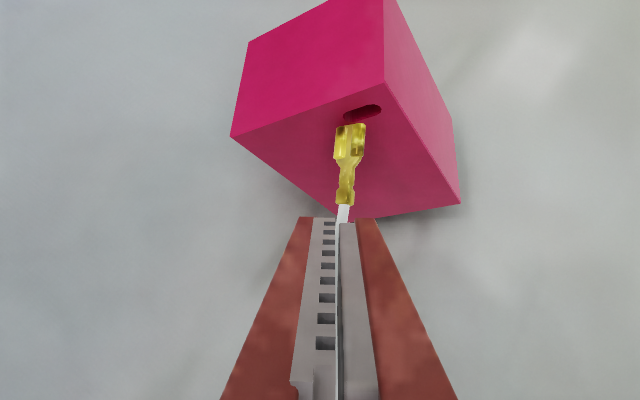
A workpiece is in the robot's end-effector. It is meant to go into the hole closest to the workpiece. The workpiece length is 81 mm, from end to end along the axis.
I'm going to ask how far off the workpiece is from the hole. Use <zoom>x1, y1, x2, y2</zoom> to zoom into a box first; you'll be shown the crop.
<zoom>290, 60, 480, 250</zoom>
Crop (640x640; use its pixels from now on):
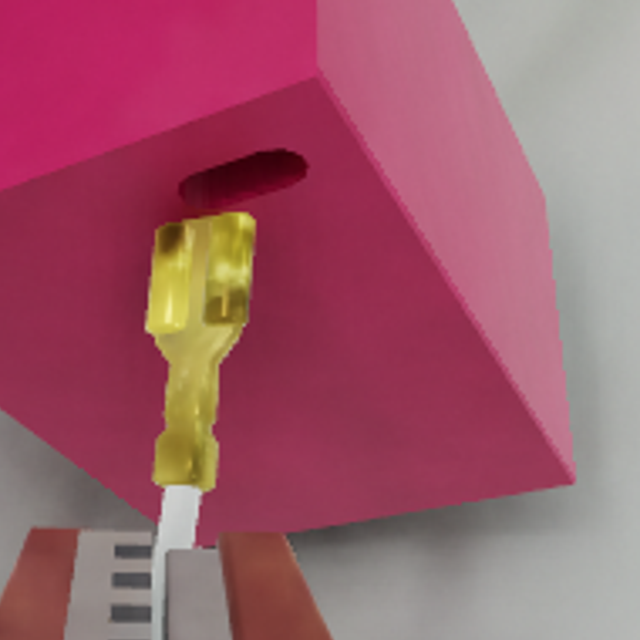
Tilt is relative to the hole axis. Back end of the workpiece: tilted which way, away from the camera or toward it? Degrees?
Away from the camera, 12°
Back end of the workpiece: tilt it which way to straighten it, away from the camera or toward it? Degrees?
Toward the camera, 12°
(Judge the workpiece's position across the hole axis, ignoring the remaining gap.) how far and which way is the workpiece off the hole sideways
2.3 mm left
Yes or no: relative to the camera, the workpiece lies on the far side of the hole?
Yes
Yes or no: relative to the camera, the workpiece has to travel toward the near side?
Yes
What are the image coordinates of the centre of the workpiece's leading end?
(205, 216)
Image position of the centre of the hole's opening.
(241, 180)
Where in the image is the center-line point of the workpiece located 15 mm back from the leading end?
(195, 435)
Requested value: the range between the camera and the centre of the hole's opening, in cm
8.3 cm
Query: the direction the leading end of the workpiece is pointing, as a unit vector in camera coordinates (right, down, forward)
[0.06, -0.97, 0.24]
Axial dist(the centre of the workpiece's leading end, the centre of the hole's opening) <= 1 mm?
yes
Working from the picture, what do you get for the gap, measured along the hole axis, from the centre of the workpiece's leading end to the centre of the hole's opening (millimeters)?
0.4
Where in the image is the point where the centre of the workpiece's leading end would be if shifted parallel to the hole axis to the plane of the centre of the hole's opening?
(205, 212)
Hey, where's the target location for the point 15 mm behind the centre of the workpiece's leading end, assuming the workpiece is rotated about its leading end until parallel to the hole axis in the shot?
(198, 417)
